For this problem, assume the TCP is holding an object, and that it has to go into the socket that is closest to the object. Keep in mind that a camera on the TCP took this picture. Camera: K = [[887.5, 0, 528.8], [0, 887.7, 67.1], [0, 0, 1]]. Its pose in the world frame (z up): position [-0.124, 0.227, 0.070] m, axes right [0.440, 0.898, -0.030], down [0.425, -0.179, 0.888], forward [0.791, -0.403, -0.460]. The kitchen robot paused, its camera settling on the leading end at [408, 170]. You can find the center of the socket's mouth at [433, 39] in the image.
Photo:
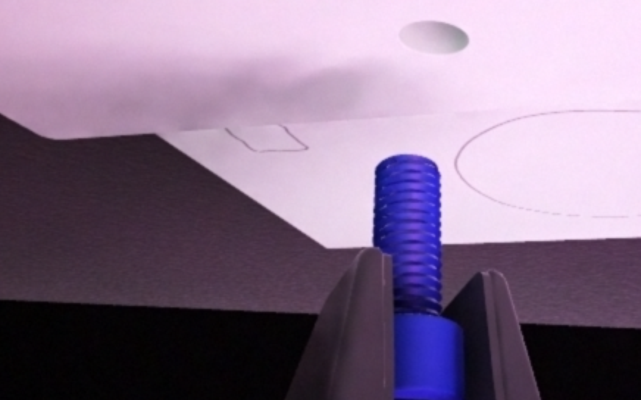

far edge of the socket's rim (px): [432, 55]
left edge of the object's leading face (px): [374, 170]
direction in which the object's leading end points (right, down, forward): [-0.07, -0.81, 0.59]
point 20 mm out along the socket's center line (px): [420, 188]
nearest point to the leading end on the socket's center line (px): [422, 165]
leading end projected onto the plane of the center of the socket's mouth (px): [420, 46]
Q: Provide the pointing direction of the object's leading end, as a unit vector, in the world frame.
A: [0.09, -0.15, -0.98]
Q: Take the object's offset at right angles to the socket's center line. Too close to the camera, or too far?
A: Too far.
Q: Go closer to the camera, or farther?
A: Closer.
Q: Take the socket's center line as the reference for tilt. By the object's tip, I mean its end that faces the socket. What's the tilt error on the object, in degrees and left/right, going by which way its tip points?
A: 4° left
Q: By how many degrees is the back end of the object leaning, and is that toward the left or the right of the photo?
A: 4°, toward the right.
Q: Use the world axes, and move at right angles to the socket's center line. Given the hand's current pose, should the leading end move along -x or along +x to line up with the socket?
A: -x
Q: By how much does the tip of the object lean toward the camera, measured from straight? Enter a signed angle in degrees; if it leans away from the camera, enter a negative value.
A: -9°
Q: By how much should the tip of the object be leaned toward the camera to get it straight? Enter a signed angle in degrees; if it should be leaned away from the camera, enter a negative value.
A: 9°
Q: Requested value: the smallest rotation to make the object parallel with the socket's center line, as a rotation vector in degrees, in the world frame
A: [9, 5, 0]
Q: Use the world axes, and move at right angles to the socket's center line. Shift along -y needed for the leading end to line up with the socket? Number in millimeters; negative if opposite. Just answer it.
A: -3
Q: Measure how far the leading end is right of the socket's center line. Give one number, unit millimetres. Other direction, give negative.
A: -2
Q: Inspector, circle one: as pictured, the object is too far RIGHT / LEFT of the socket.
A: Left
